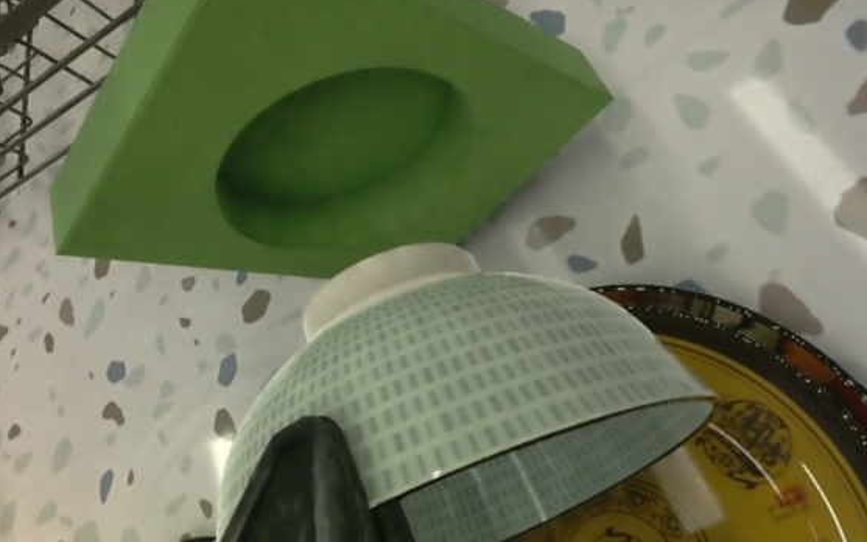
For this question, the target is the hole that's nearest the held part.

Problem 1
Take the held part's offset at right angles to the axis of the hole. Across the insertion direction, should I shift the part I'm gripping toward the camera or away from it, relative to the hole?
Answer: I should shift it away from the camera.
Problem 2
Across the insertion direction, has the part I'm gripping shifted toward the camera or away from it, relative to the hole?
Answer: It has shifted toward the camera.
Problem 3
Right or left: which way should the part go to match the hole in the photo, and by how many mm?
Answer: Right, 3 mm
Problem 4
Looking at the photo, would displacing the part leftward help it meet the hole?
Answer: No
